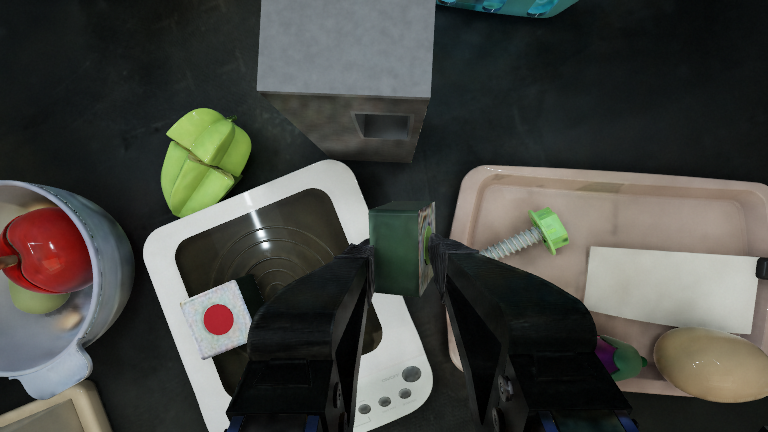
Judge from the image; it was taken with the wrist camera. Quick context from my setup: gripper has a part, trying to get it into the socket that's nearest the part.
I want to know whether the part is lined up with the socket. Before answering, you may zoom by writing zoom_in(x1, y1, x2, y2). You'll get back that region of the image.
zoom_in(280, 30, 530, 280)
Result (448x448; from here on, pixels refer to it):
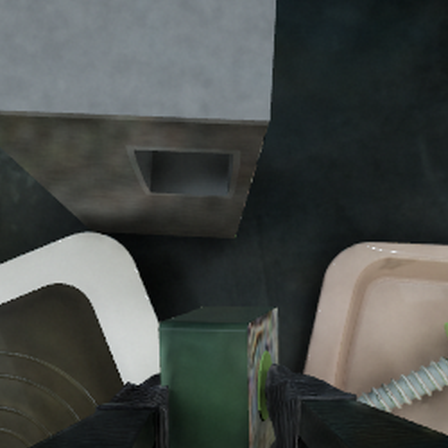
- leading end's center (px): (223, 313)
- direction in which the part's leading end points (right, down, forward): [-0.03, -0.99, -0.15]
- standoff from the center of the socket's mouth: 35.4 mm
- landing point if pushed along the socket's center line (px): (230, 177)
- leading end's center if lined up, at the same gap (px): (179, 311)
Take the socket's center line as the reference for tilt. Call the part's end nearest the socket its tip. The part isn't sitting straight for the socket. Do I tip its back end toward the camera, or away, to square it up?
Toward
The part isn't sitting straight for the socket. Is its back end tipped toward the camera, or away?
Away
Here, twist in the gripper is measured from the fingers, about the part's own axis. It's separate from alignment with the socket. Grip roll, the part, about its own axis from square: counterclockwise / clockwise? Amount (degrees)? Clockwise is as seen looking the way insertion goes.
18° counterclockwise
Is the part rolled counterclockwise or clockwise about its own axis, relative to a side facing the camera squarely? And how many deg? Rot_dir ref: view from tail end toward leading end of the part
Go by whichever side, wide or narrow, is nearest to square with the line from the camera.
16° counterclockwise
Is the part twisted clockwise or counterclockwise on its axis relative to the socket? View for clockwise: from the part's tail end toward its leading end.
counterclockwise
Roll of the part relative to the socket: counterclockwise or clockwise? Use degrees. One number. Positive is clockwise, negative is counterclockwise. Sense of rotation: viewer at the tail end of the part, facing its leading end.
-17
